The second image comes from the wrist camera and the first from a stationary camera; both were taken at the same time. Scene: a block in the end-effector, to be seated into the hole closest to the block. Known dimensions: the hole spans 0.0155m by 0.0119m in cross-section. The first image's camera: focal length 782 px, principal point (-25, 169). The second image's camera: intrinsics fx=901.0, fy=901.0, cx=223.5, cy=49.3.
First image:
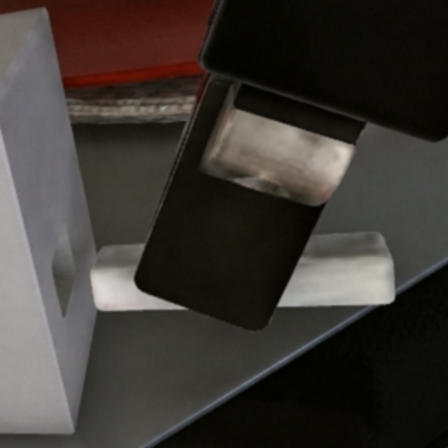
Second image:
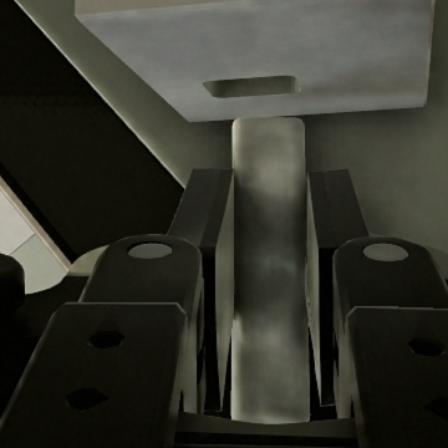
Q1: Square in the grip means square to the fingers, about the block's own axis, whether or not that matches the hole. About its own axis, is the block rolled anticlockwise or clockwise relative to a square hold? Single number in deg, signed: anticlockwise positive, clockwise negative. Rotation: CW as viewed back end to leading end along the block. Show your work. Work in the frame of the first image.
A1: Across its leading end, its midline runs from (93, 256) to (100, 298)
Square in the fingers, that would run from (93, 257) to (100, 298)
So it's rolled about 2° clockwise
Answer: -2
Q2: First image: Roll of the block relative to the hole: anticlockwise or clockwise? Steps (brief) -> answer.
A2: Across its leading end, its midline runs from (93, 256) to (100, 298)
Matched to the hole, that would run from (92, 258) to (100, 296)
So it's rolled about 10° clockwise
Answer: Clockwise
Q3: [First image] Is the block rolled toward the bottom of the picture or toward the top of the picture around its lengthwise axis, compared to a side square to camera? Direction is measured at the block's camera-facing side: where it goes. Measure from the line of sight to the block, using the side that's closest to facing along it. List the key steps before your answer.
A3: Across its leading end, its midline runs from (93, 256) to (100, 298)
Square to the camera, that would run from (95, 254) to (98, 301)
So it's rolled about 25° toward the bottom of the picture
Answer: Down
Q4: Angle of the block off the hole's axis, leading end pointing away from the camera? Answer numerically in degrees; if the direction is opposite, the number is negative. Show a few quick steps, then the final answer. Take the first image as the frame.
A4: If it were straight, the block would be seen about 79° from end-on
It's seen about 78° from end-on
Its back end leans 79 - 78 = 1° nearer to the camera, so its leading end points further from the camera
Answer: 1
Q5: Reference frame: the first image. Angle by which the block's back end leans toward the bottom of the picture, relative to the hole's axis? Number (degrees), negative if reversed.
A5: 1
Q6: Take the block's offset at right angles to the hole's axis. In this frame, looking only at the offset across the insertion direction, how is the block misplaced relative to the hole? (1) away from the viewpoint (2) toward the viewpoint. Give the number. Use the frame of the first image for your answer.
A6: 1
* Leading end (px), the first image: (96, 277)
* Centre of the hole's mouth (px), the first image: (64, 269)
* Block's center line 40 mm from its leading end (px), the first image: (337, 268)
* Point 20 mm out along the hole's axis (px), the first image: (177, 262)
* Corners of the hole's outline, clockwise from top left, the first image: (64, 218), (76, 271), (63, 322), (50, 266)
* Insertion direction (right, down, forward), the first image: [-0.94, 0.10, 0.33]
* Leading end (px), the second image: (267, 120)
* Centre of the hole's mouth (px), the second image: (252, 87)
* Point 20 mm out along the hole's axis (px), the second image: (256, 207)
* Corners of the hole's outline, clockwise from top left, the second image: (199, 81), (294, 74), (302, 92), (214, 98)
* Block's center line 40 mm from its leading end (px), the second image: (269, 371)
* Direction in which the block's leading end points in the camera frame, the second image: [0.01, -0.96, 0.29]
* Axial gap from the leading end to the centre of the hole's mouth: 5.1 mm
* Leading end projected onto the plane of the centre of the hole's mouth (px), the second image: (266, 91)
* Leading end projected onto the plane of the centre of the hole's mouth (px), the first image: (69, 279)
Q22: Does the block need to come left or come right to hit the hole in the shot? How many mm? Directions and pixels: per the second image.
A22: Left, 2.4 mm
